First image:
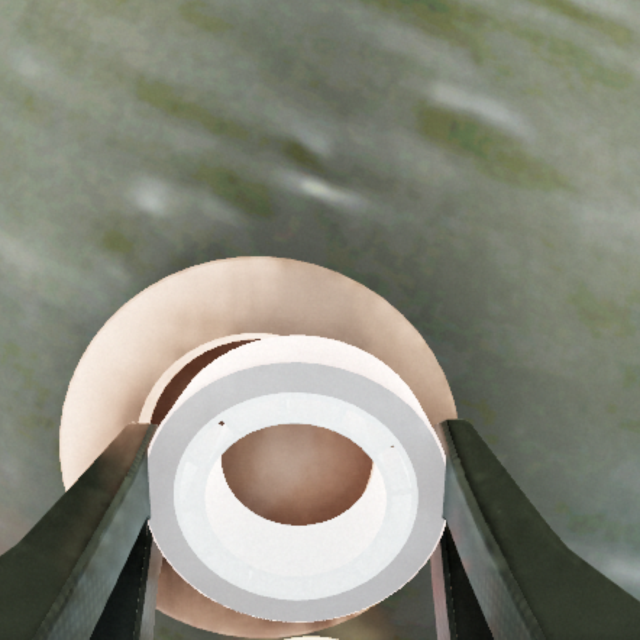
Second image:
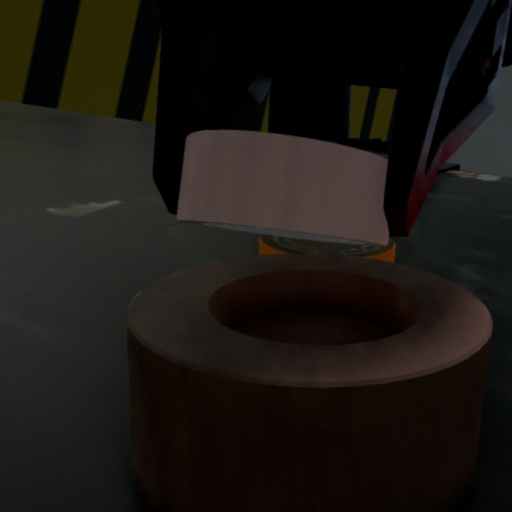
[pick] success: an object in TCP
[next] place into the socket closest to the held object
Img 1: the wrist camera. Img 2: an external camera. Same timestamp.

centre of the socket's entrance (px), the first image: (256, 450)
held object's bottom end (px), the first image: (297, 460)
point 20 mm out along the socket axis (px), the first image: (248, 458)
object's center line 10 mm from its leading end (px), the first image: (296, 484)
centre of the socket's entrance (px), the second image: (317, 302)
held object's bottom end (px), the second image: (285, 234)
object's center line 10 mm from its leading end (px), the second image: (290, 187)
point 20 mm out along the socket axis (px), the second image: (321, 212)
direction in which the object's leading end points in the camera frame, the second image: [-0.11, 0.99, -0.01]
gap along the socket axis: 14 mm
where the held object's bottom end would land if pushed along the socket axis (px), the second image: (283, 297)
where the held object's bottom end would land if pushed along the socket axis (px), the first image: (298, 454)
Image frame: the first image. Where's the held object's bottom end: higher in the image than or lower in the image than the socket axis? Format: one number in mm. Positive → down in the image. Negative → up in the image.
1
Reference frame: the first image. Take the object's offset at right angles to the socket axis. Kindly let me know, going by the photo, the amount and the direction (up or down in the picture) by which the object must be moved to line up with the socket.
Up, 1 mm
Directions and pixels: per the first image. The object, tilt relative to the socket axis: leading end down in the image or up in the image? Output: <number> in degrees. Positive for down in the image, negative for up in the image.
-18
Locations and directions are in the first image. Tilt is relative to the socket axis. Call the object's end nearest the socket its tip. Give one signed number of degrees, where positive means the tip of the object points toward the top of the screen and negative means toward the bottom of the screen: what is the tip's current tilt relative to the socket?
18
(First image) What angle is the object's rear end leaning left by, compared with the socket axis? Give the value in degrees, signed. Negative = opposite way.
1
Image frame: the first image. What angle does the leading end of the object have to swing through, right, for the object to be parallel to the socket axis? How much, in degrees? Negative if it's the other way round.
-1
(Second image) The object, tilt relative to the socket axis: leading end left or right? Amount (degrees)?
5 degrees left
